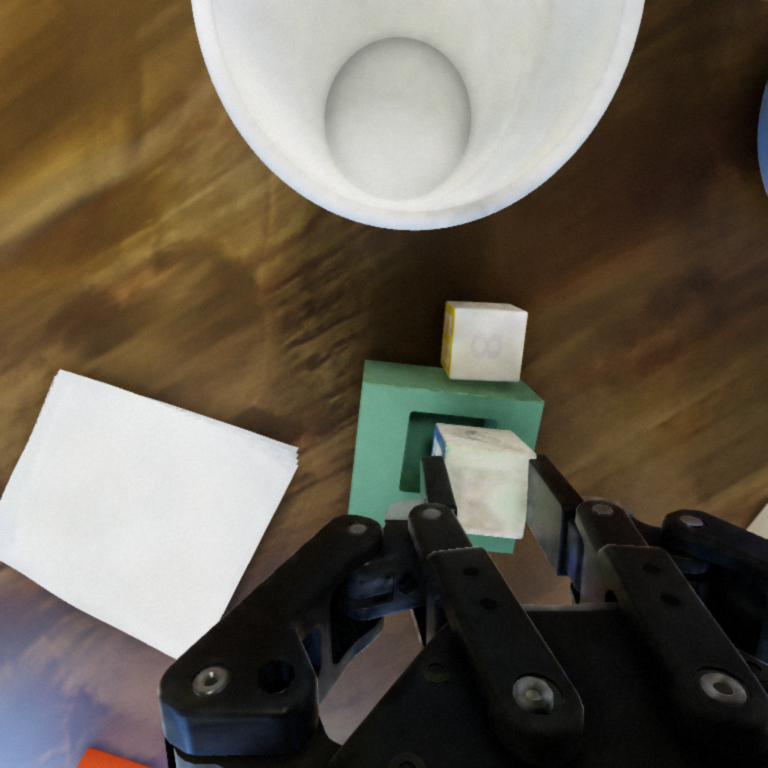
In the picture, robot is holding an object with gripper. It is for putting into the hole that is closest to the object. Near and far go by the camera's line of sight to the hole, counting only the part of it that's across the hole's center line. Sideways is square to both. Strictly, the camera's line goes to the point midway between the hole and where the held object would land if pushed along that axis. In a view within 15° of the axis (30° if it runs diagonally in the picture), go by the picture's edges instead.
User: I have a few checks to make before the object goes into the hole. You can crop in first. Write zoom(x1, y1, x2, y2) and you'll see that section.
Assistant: zoom(350, 360, 590, 600)
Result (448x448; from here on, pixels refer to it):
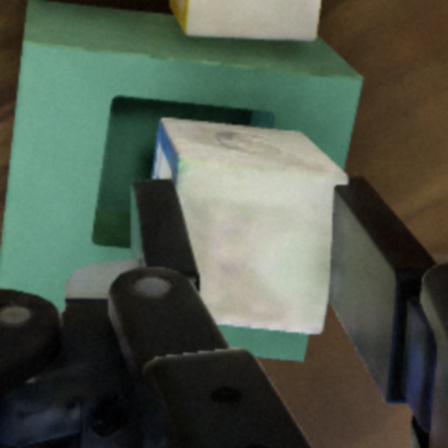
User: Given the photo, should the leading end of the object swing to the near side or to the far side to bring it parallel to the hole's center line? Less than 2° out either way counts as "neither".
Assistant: near side
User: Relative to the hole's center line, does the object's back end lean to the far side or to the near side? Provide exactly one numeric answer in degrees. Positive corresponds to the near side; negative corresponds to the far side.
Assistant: +7
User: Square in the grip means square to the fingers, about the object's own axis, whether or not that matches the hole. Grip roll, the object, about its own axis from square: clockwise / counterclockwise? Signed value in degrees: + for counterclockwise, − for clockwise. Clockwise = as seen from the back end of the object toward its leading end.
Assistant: -7
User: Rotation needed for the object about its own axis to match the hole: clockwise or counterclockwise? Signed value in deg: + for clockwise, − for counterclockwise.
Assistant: 0
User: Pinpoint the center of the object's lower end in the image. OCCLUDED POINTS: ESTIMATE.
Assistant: (221, 193)
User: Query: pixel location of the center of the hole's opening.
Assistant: (181, 179)
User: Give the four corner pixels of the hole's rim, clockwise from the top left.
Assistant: (111, 94), (276, 112), (248, 260), (90, 244)
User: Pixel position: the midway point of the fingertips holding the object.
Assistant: (245, 227)
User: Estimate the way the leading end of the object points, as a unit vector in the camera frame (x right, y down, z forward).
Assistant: [0.00, -0.15, 0.99]
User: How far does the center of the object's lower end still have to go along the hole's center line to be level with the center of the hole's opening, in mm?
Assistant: 9.4 mm
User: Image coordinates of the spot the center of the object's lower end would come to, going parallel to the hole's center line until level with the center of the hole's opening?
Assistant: (213, 175)
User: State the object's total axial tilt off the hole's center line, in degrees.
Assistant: 7
